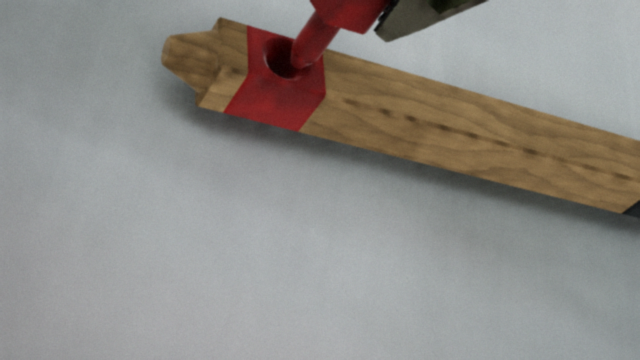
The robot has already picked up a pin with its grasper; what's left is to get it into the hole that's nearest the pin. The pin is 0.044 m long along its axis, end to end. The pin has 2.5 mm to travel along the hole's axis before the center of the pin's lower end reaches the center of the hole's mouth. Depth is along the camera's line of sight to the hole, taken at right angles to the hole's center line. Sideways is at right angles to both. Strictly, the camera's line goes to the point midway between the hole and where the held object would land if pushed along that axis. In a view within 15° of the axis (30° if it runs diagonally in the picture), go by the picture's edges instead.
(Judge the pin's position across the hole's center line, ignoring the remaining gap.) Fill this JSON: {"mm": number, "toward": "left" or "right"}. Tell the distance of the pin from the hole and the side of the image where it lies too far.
{"mm": 3, "toward": "right"}
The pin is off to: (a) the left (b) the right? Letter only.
b
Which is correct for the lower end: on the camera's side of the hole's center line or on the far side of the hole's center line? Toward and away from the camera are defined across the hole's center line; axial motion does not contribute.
Camera's side
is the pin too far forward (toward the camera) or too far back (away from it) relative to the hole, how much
too far forward, 2 mm
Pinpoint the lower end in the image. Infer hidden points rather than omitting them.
(296, 64)
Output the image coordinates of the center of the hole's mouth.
(286, 59)
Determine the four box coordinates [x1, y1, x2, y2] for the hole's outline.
[264, 39, 308, 78]
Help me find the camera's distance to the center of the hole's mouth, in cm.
23.8 cm
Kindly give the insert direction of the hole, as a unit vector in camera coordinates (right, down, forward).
[-0.45, 0.52, 0.72]
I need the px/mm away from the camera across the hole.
2.8
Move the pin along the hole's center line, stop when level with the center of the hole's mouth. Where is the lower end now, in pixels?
(291, 70)
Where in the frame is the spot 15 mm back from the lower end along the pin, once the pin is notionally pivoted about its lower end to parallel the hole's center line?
(325, 23)
